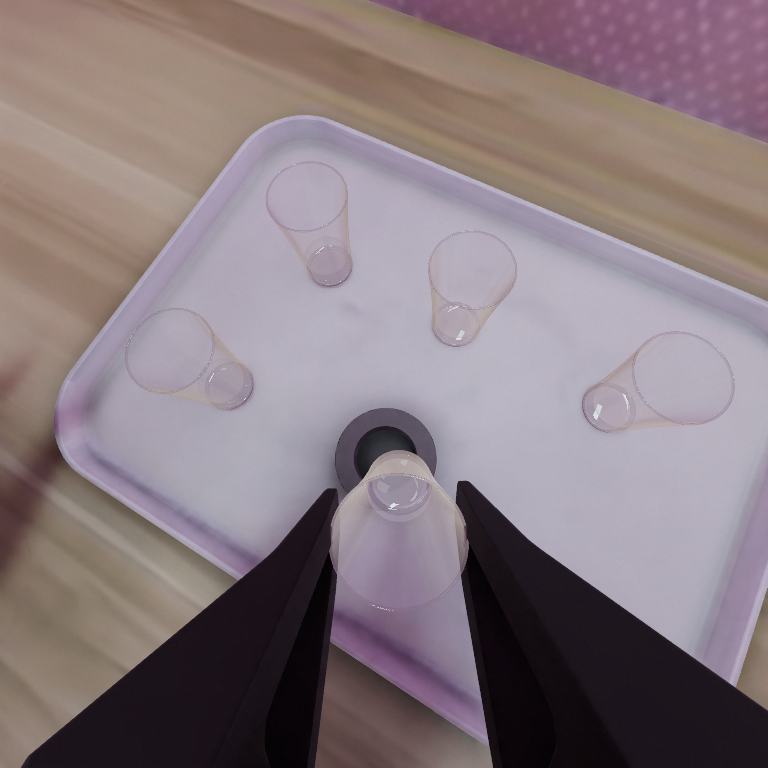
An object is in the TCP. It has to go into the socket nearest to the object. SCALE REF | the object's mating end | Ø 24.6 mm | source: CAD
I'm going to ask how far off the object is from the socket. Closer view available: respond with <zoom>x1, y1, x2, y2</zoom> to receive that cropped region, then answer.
<zoom>300, 370, 490, 560</zoom>
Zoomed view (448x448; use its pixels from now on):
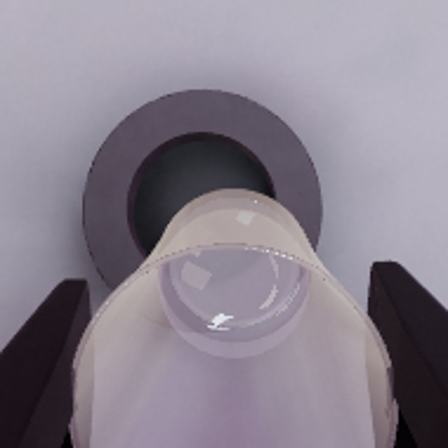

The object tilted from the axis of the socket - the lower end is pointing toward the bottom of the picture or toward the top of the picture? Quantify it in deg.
up, 16 deg

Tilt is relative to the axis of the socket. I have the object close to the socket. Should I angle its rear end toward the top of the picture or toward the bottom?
Top

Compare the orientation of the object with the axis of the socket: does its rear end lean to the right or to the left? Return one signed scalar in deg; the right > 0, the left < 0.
0

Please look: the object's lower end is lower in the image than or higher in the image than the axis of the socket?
lower

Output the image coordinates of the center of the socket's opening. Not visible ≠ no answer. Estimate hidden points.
(201, 206)

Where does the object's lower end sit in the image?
(234, 262)

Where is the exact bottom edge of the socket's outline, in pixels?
(201, 284)

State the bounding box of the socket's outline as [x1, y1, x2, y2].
[126, 132, 276, 284]

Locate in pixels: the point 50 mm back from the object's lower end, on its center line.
(229, 389)

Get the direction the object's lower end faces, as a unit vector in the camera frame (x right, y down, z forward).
[0.05, -0.03, 1.00]

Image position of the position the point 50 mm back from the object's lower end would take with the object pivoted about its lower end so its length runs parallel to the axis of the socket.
(227, 250)

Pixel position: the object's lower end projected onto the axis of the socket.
(198, 202)
